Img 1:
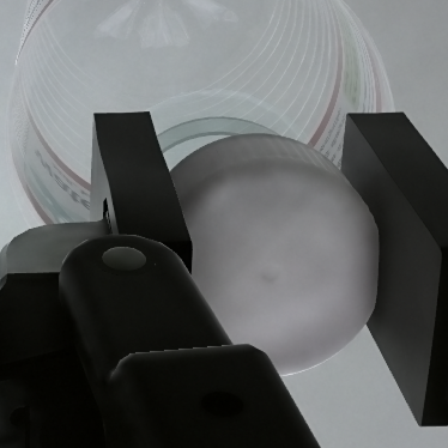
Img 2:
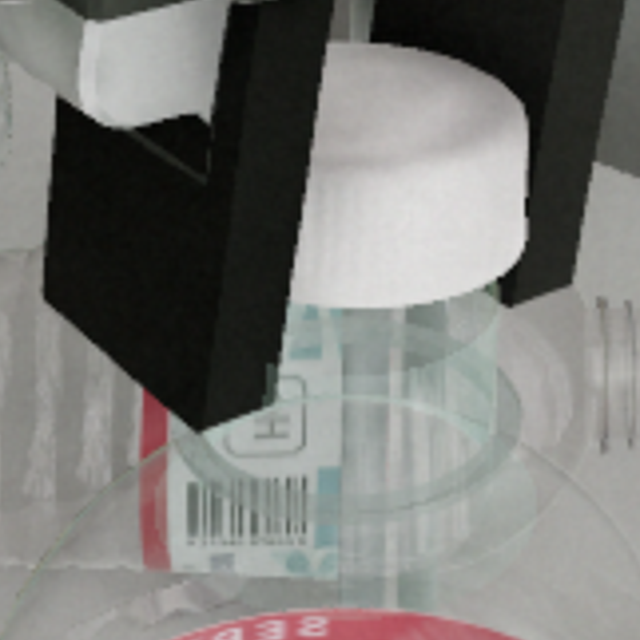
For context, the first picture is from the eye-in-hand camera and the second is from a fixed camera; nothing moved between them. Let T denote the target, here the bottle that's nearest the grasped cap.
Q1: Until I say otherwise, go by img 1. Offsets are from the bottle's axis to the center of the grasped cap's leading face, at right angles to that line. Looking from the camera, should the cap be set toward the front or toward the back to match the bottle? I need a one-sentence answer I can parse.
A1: It should be set toward the back.

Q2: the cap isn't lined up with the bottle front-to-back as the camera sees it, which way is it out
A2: forward, toward the camera

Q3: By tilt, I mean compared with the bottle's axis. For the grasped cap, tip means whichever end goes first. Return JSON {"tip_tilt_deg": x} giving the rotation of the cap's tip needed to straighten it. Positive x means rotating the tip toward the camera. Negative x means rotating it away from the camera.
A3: {"tip_tilt_deg": 2}

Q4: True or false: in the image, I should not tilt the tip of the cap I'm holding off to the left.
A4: True

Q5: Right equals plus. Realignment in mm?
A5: -3.5 mm

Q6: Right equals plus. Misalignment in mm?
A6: 3.5 mm

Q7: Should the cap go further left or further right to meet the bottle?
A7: left
